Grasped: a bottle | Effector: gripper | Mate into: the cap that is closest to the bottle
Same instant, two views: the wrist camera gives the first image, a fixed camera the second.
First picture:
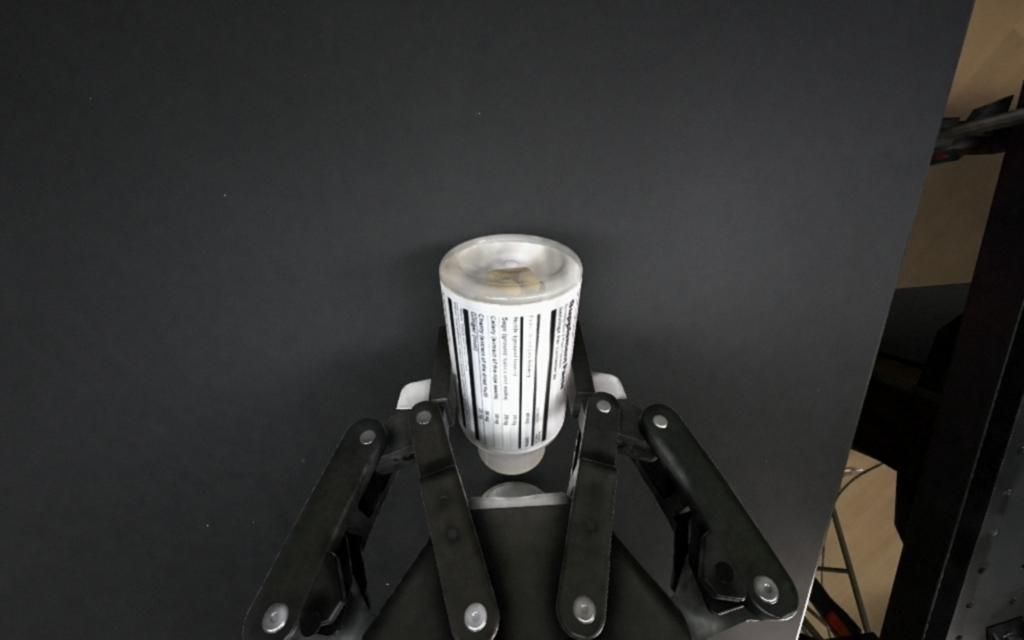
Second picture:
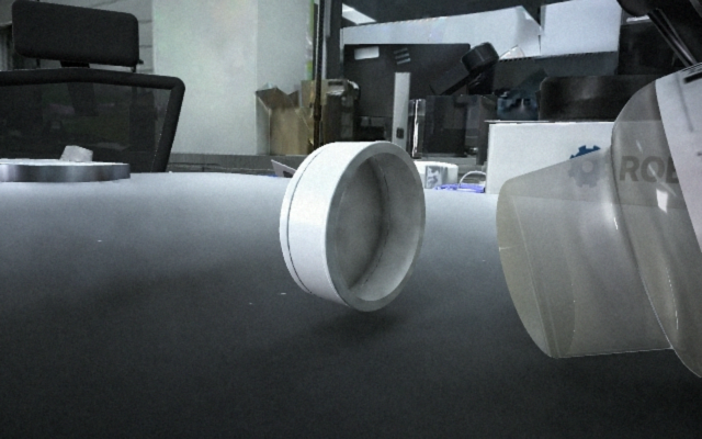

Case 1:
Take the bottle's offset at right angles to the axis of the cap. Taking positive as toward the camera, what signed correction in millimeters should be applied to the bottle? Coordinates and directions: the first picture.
+3.2 mm
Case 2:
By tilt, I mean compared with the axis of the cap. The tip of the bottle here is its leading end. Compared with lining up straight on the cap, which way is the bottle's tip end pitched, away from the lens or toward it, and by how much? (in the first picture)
Away from the lens, 21.2°
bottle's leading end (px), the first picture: (511, 443)
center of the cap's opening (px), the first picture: (514, 506)
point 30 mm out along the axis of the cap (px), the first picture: (514, 457)
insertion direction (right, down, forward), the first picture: [0.00, 0.97, 0.23]
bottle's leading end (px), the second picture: (538, 264)
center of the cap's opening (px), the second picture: (382, 227)
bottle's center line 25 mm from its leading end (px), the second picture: (690, 232)
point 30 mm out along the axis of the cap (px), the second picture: (506, 244)
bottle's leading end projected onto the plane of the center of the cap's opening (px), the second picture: (385, 240)
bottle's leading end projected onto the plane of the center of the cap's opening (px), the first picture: (511, 502)
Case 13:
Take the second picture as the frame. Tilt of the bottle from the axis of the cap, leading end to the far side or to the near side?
far side
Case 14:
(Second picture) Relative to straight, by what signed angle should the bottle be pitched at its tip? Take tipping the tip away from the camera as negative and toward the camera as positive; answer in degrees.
+3.4°
